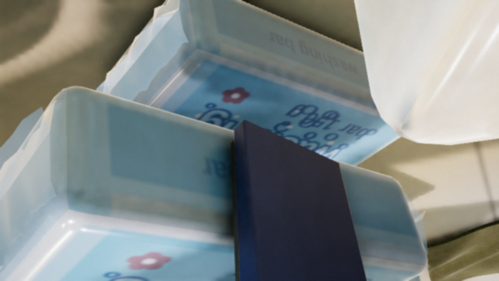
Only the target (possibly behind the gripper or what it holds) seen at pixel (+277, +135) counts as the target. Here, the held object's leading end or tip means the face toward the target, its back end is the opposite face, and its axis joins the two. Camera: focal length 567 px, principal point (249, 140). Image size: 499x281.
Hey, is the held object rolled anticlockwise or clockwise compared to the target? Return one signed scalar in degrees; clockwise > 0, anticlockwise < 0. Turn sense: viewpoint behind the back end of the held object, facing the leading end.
+1

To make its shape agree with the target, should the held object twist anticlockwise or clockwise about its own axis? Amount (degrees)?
Anticlockwise, 1 degree

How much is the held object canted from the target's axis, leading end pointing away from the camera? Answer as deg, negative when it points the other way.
+4

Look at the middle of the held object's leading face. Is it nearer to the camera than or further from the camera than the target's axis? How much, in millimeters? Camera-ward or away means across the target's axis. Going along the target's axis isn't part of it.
Nearer, 33 mm

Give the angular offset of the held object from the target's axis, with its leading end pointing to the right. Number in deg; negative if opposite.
-1
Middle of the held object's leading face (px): (207, 186)
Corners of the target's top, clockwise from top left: (197, 53), (420, 127), (326, 187), (113, 144)
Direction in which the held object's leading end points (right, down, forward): [-0.18, -0.82, 0.55]
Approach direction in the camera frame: [-0.17, -0.85, 0.50]
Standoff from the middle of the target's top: 29 mm
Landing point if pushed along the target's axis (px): (193, 93)
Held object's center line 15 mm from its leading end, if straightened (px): (216, 242)
